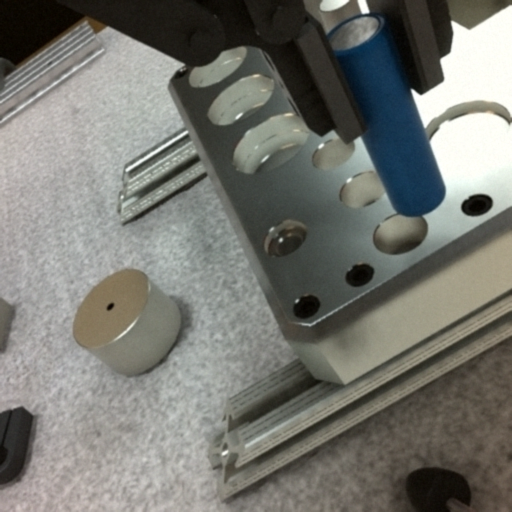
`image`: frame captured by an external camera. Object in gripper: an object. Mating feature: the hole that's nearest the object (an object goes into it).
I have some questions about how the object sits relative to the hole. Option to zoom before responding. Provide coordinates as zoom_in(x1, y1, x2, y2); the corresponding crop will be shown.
zoom_in(252, 30, 512, 290)
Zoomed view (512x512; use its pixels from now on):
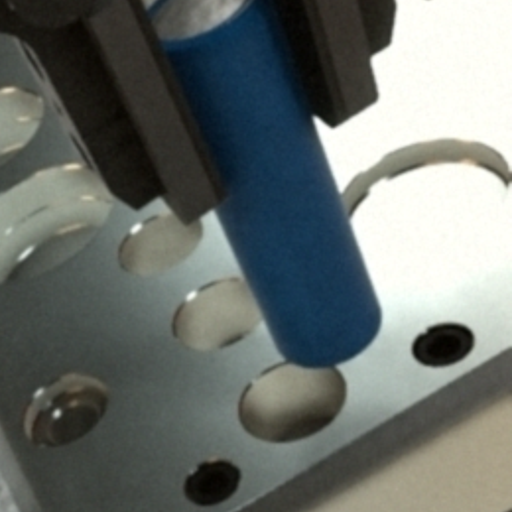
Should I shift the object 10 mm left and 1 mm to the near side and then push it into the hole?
Yes. It's already straight, so go ahead.
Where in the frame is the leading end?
(328, 330)
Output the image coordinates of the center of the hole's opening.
(291, 399)
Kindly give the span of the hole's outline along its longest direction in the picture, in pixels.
108
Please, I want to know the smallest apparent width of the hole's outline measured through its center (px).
76
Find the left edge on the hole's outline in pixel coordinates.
(241, 419)
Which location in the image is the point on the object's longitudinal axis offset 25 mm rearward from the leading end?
(284, 220)
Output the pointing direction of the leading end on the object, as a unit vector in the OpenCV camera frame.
[0.45, 0.61, 0.65]
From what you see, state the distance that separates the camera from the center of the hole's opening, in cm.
21.1 cm
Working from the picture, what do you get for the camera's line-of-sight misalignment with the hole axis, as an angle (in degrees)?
44
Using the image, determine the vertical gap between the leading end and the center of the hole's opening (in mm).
12
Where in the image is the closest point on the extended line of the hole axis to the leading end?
(272, 356)
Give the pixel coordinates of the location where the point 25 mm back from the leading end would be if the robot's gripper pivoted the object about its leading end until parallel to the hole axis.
(286, 220)
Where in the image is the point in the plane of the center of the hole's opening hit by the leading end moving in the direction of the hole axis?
(345, 375)
